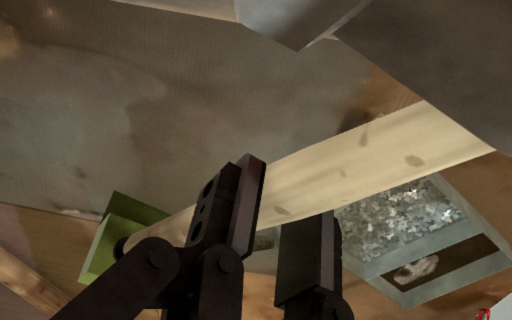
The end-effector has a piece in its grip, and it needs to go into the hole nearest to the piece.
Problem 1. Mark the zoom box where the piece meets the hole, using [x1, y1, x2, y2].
[90, 180, 190, 280]
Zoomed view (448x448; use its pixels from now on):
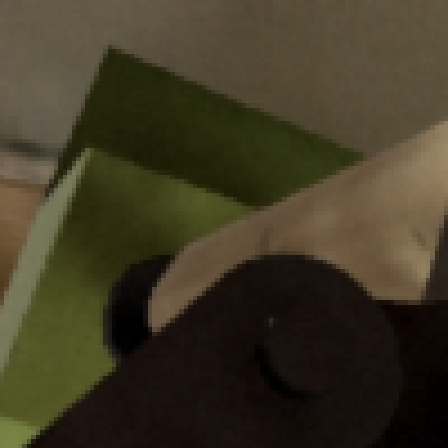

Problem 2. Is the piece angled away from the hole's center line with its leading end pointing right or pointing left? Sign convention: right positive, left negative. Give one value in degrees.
0

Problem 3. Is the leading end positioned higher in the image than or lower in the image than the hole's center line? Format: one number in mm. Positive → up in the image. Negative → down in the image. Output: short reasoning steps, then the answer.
Leading end at x=199, y=313, hole at x=186, y=327
Gap along the axis ≈ 2.0 mm
Pushed straight in, it lands at x=196, y=316
Its miss has a component of 11.9 px up in the image
Scale that way ≈ 6.47 px/mm
Offset = 11.9 / 6.47 = 1.8 mm
Answer: 1.8

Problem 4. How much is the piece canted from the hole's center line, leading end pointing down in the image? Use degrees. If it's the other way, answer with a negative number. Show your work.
Leading end at x=199, y=313
50 mm back along its center line: x=294, y=275
If it were straight, that would be at x=300, y=233
The difference has a component of 42.3 px down in the image
At about 7.33 px/mm, that's 42.3 / 7.33 = 5.8 mm
Its tail end leans asin(5.8 / 50) = 7° that way, so its leading end points up in the image
Answer: -7
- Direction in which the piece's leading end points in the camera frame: [-0.47, 0.26, 0.84]
